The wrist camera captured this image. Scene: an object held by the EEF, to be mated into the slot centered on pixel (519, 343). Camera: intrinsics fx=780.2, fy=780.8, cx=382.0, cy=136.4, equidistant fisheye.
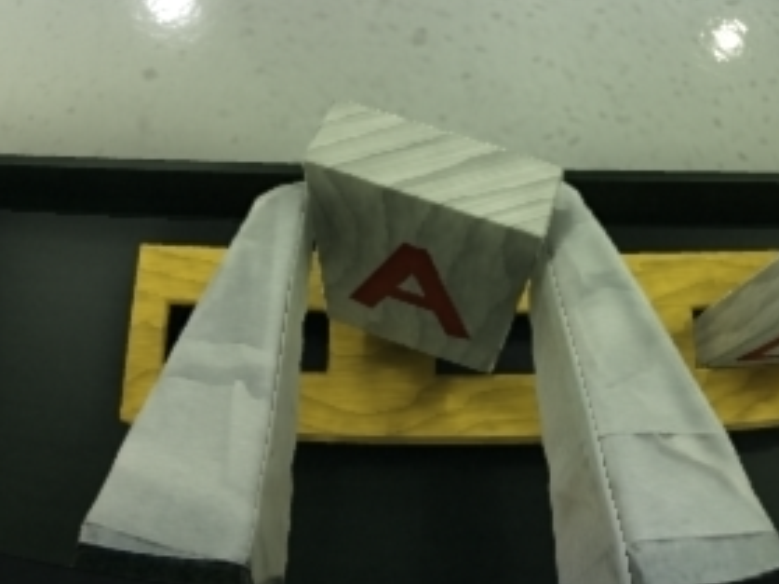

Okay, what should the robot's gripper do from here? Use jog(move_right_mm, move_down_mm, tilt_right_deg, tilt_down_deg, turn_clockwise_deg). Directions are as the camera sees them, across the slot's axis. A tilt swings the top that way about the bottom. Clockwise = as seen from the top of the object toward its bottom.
jog(22.2, 2.2, 0, 8, -20)
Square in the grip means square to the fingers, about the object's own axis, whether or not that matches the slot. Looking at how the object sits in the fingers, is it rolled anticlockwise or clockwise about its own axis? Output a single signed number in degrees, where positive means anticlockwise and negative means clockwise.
-19
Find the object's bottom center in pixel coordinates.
(417, 320)
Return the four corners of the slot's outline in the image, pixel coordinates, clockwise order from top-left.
(434, 310), (599, 309), (603, 373), (434, 376)
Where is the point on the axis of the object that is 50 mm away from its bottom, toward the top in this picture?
(431, 186)
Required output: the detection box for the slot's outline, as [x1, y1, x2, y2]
[434, 309, 603, 376]
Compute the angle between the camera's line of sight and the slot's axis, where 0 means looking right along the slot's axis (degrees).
16°
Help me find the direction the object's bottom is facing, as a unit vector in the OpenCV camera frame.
[0.00, 0.58, 0.81]
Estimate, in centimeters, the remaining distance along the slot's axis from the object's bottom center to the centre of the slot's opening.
1.2 cm
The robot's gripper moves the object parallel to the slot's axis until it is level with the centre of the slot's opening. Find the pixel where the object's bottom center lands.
(414, 334)
